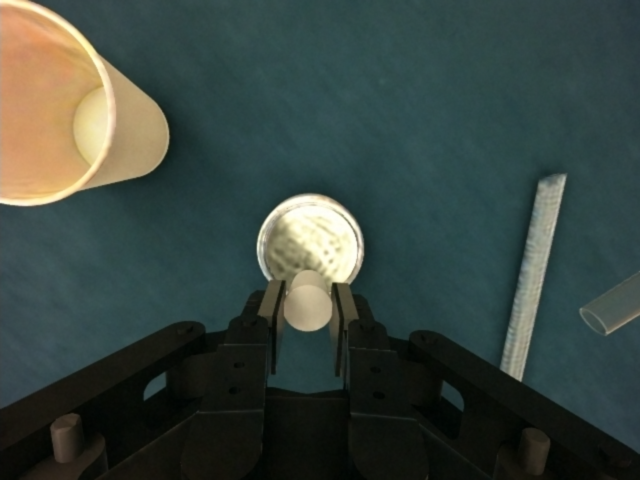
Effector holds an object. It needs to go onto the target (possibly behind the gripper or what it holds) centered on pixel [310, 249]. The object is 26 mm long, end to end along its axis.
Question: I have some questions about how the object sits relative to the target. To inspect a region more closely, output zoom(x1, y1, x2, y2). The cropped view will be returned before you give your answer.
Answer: zoom(230, 130, 480, 380)
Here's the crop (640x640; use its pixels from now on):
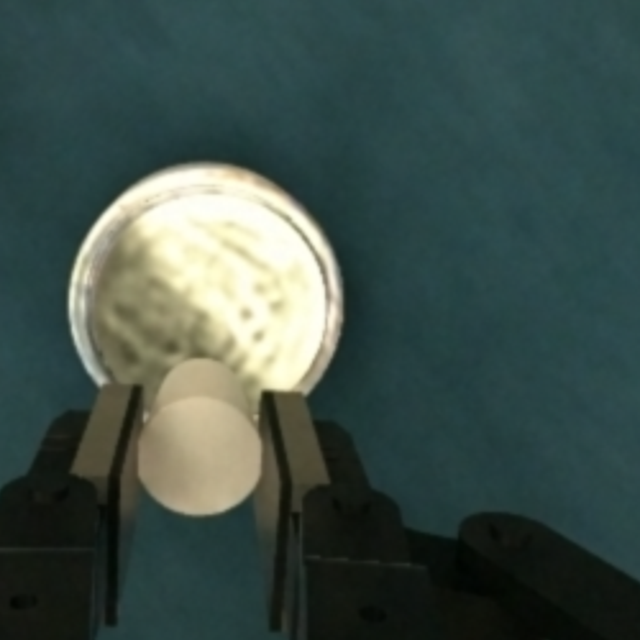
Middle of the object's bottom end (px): (201, 394)
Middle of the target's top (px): (207, 306)
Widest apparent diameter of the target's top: 249 px
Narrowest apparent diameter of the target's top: 242 px
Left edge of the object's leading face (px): (160, 394)
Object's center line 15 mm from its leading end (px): (200, 429)
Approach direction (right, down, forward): [-0.04, -0.16, 0.99]
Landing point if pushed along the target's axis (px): (199, 353)
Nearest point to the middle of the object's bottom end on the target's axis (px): (210, 339)
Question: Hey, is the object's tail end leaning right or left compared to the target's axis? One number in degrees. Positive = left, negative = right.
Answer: 1
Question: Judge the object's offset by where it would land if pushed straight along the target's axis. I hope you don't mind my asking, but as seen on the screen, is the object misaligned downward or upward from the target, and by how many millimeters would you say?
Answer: Downward, 11 mm
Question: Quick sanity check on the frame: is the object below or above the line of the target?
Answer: Below
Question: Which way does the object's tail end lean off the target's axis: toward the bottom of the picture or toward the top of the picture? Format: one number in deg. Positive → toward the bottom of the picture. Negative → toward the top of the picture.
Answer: 7
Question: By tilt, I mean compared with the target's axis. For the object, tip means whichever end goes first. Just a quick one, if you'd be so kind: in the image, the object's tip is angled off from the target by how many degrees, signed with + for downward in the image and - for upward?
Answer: -7°
